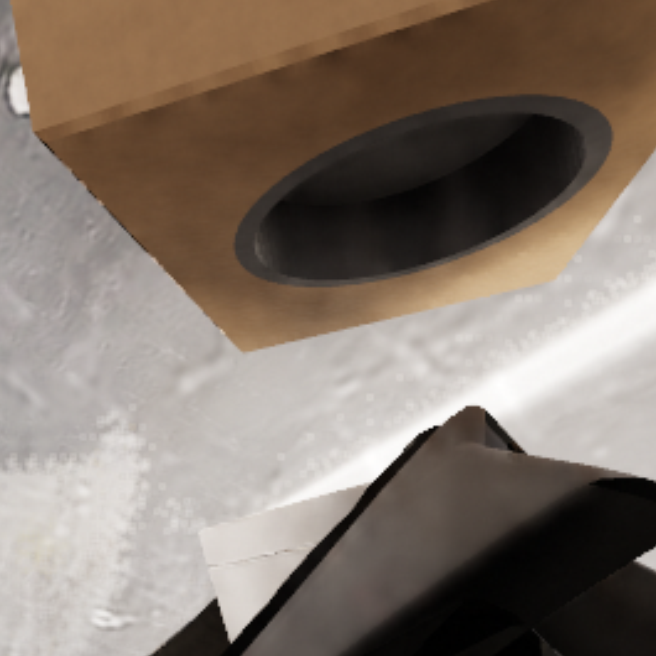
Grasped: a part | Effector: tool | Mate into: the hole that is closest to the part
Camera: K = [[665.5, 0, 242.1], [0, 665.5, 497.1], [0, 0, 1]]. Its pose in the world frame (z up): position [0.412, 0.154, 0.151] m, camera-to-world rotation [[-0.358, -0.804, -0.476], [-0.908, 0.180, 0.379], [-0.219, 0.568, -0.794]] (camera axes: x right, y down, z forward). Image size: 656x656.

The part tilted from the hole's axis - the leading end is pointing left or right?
left
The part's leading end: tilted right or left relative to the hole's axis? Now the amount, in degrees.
left, 5°
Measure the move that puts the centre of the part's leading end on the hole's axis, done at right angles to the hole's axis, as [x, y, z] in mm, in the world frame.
[2.7, -16.4, 4.0]
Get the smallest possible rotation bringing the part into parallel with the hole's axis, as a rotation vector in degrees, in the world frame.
[-3, 2, -4]
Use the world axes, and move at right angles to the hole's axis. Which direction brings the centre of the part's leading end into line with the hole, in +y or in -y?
-y
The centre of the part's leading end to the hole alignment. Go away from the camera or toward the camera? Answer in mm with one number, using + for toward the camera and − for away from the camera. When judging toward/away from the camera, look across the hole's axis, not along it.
7.6
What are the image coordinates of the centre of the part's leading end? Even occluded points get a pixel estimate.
(322, 497)
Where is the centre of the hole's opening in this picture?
(410, 215)
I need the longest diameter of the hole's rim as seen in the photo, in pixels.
346 px
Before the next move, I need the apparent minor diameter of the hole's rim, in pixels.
132 px
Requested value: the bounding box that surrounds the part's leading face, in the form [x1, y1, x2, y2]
[198, 460, 453, 531]
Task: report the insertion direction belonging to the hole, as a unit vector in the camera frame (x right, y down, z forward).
[-0.18, -0.98, 0.04]
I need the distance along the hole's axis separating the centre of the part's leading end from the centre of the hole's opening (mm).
27.5 mm
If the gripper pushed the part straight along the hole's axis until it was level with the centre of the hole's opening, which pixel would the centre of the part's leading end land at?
(282, 275)
